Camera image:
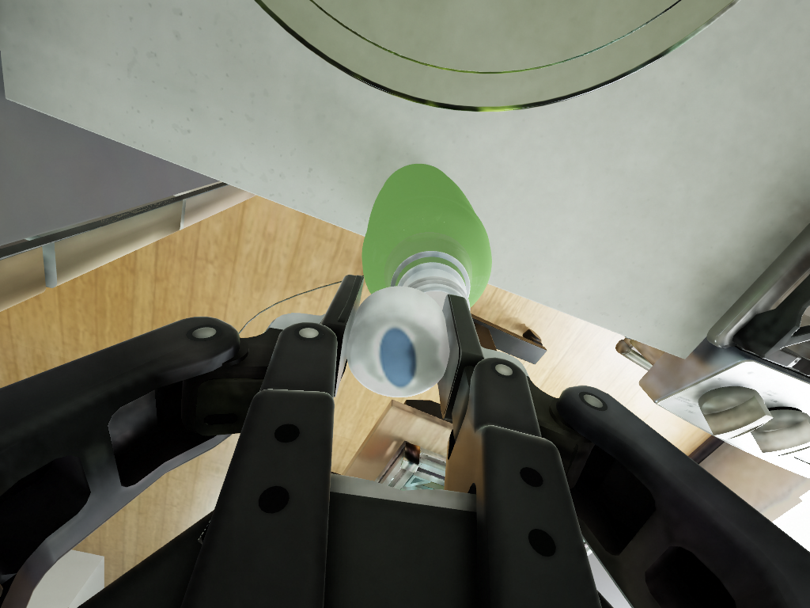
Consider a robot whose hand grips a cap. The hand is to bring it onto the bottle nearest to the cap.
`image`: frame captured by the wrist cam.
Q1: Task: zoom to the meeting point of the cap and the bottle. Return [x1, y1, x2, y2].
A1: [300, 220, 530, 450]
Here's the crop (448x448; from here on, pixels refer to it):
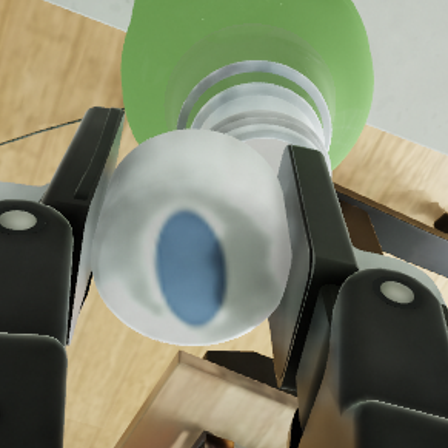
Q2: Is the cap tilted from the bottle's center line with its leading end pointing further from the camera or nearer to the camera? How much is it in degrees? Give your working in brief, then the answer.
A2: Leading end at (194, 211)
10 mm back along its center line: (192, 244)
If it were straight, that would be at (192, 245)
The difference has a component of 0.9 px nearer to the camera
At about 5.46 px/mm, that's 0.9 / 5.46 = 0.2 mm
Its back end leans asin(0.2 / 10) = 1° that way, so its leading end points further from the camera
Final answer: 1° further
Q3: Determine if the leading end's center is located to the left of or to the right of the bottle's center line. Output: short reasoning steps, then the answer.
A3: Leading end at (194, 211), bottle at (261, 192)
Gap along the axis ≈ 13.2 mm
Pushed straight on, it lands at (196, 173)
Its miss has a component of 64.9 px to the left
Scale that way ≈ 5.4 px/mm
Offset = 64.9 / 5.4 = 12.0 mm
Final answer: left
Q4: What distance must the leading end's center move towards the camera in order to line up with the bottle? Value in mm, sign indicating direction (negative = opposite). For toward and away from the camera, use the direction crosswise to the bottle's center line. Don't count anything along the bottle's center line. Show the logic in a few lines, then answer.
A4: Leading end at (194, 211), bottle at (261, 192)
Gap along the axis ≈ 13.2 mm
Pushed straight on, it lands at (196, 173)
Its miss has a component of 21.4 px nearer to the camera
Scale that way ≈ 4.74 px/mm
Offset = 21.4 / 4.74 = 4.5 mm
Final answer: -4.5
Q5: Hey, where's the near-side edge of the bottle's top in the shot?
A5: (260, 128)
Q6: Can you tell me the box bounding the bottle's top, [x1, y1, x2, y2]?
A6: [193, 129, 331, 249]
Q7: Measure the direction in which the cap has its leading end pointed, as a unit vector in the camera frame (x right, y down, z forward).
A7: [0.02, -0.44, 0.90]
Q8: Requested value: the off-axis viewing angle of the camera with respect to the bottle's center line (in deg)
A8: 30
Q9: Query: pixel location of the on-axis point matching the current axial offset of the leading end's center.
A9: (266, 231)
